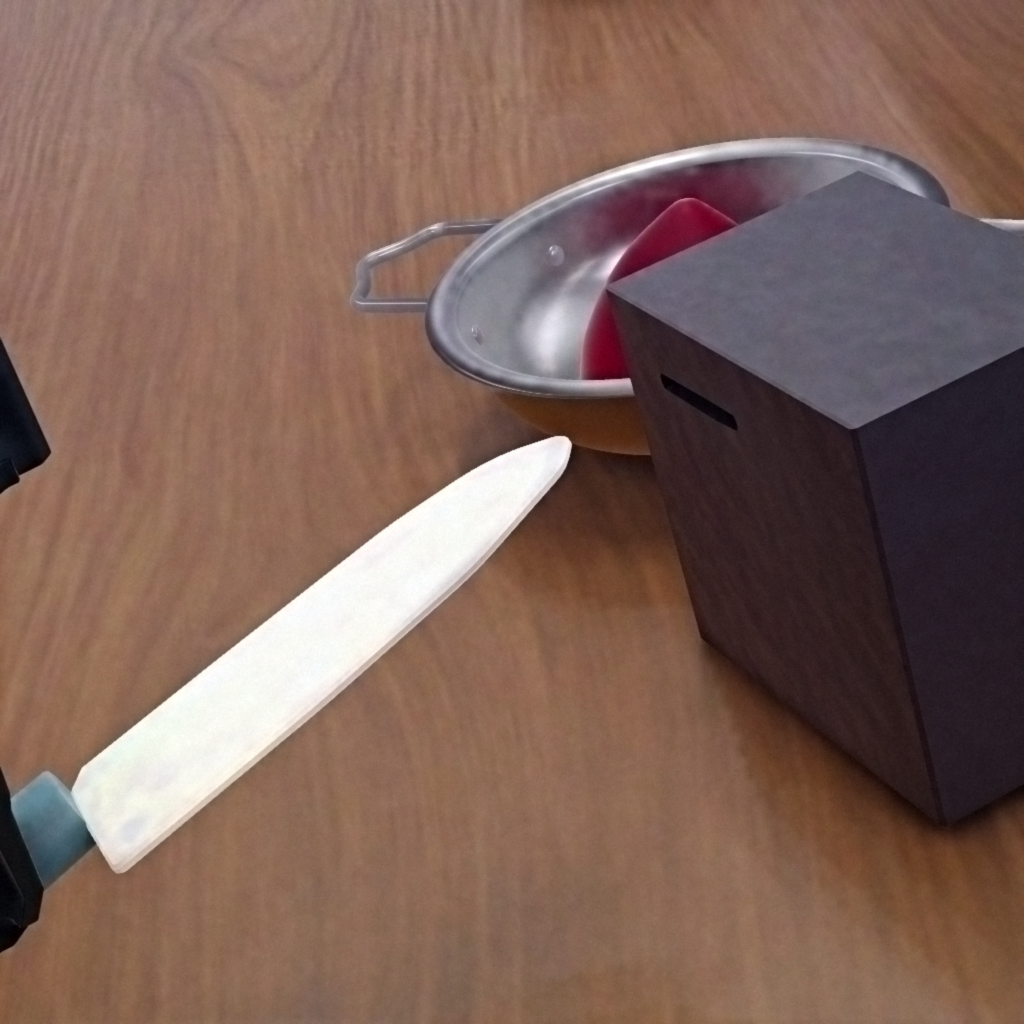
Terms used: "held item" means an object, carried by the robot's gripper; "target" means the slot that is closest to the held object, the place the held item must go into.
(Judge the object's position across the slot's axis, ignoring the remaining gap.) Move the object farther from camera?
Yes
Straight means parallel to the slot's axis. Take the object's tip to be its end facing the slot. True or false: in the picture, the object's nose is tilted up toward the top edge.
True
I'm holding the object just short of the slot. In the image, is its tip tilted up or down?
Up
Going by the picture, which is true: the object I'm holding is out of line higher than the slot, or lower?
higher
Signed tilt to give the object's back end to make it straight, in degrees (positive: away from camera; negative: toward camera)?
-8°
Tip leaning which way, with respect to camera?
Toward the camera.
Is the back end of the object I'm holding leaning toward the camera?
No.
